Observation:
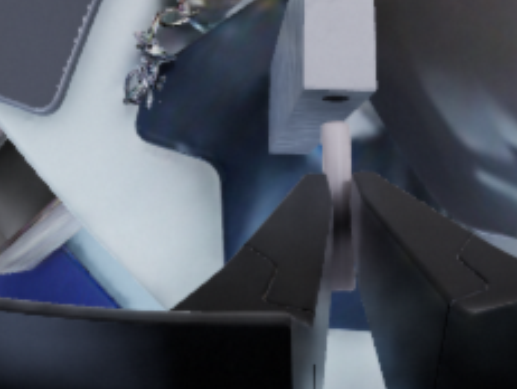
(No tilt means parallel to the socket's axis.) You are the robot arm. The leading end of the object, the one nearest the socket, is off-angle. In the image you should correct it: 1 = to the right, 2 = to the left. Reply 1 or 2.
1
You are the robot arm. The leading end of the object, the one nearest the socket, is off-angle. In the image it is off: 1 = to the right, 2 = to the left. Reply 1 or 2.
2
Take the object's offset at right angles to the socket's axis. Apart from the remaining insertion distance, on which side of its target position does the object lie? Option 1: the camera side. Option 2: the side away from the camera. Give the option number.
1
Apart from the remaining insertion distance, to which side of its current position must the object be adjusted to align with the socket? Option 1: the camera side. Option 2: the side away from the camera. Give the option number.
2
